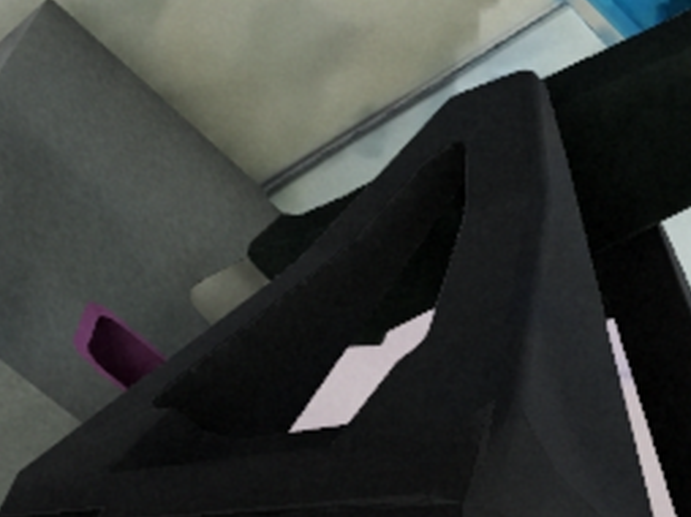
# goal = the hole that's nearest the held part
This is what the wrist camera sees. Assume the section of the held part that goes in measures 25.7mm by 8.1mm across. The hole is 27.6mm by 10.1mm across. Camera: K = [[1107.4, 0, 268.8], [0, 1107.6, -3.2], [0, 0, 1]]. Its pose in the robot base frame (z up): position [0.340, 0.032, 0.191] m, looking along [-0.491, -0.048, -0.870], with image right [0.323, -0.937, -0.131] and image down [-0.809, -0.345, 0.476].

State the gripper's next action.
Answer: Swing the held part's rear end 6° up in the image, pivoting on its leading end. Shift the held part 2 mm toward the camera. Then slide it straight in.
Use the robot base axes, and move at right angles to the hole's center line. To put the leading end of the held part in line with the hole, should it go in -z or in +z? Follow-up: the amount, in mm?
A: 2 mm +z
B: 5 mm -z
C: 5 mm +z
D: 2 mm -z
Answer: A
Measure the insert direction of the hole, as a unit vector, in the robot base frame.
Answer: [-0.90, 0.44, 0.00]
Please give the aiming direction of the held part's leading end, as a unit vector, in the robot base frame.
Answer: [-0.85, 0.52, -0.06]
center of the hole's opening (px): (153, 380)
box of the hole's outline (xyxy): [84, 309, 217, 452]
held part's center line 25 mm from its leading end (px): (341, 275)
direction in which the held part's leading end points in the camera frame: [-0.75, 0.48, 0.44]
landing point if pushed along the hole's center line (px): (159, 373)
